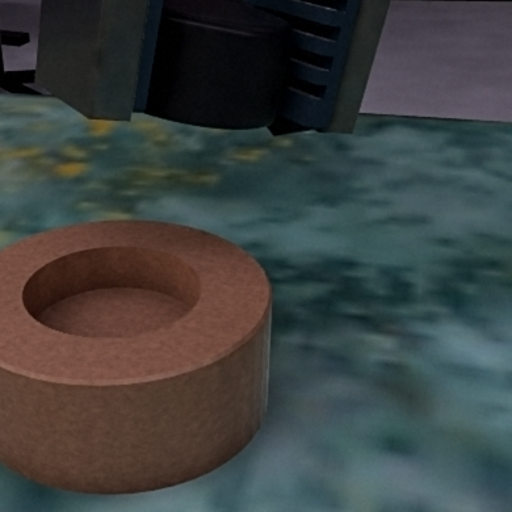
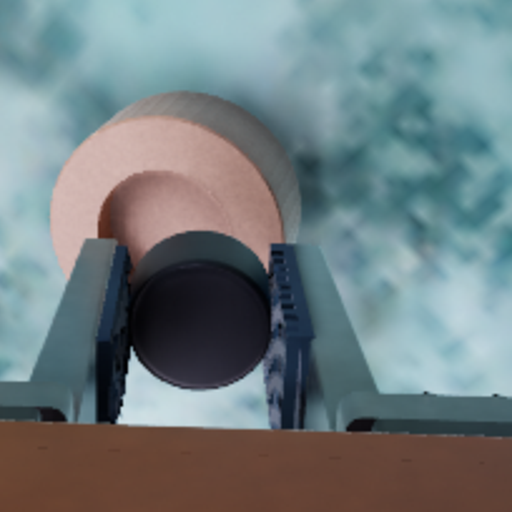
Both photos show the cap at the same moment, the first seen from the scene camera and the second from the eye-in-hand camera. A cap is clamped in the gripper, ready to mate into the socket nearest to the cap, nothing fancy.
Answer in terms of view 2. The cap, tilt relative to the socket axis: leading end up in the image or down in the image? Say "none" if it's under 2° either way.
none
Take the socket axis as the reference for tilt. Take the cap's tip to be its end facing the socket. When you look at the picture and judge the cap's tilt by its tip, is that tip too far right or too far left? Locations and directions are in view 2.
The tip is too far left.
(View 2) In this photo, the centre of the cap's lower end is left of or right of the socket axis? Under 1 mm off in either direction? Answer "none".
right
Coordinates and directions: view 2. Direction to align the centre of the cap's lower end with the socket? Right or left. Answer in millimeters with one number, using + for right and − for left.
-14.6
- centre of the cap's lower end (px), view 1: x=188, y=103
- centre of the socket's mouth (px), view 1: x=111, y=288
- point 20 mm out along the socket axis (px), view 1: x=104, y=172
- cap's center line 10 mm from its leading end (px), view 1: x=202, y=35
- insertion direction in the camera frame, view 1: [0.06, 0.84, 0.53]
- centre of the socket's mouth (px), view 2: x=163, y=237
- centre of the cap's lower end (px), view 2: x=200, y=295
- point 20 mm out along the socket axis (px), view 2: x=135, y=274
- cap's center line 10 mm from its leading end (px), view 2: x=199, y=320
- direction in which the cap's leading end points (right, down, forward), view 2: [0.04, -0.47, 0.88]
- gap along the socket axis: 27.7 mm
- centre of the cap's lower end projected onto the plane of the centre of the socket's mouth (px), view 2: x=232, y=241
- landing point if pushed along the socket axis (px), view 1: x=190, y=264
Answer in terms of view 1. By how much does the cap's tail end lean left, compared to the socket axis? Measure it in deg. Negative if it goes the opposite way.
-12.6
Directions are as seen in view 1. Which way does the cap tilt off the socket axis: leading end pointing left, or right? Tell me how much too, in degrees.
12.6° left
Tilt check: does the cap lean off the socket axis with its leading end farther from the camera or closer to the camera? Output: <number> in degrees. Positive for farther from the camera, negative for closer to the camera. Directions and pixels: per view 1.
-5.0
